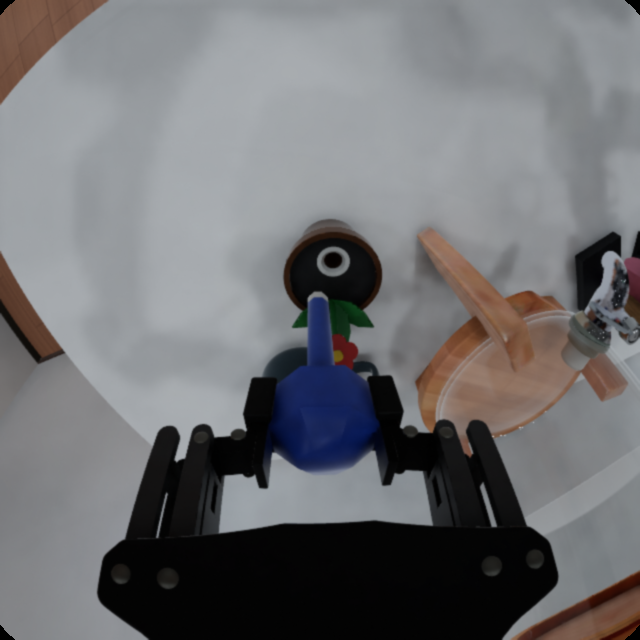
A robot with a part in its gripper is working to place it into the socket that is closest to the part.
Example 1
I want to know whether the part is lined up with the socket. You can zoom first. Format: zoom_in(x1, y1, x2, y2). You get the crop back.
zoom_in(250, 170, 410, 330)
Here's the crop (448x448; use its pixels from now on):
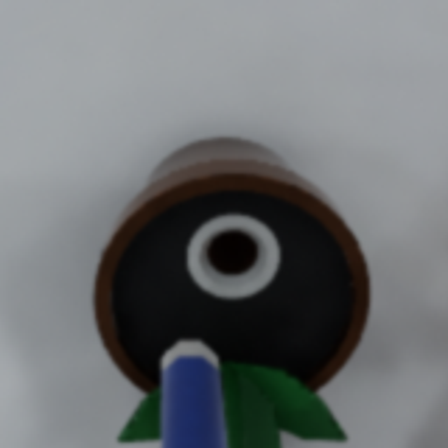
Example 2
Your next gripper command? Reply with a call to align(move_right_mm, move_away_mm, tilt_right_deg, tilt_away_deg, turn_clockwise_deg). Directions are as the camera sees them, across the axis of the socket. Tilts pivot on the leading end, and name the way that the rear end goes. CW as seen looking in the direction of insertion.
align(10.5, 5.2, -1, 1, 0)
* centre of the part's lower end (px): (189, 360)
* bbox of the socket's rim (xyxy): [202, 228, 264, 285]
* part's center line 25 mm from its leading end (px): (193, 442)
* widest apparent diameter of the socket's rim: 63 px
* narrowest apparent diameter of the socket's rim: 57 px
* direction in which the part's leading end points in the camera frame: [-0.03, -0.57, 0.82]
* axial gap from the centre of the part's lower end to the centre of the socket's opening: 54 mm
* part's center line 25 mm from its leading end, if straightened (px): (190, 444)
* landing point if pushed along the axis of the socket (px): (187, 240)
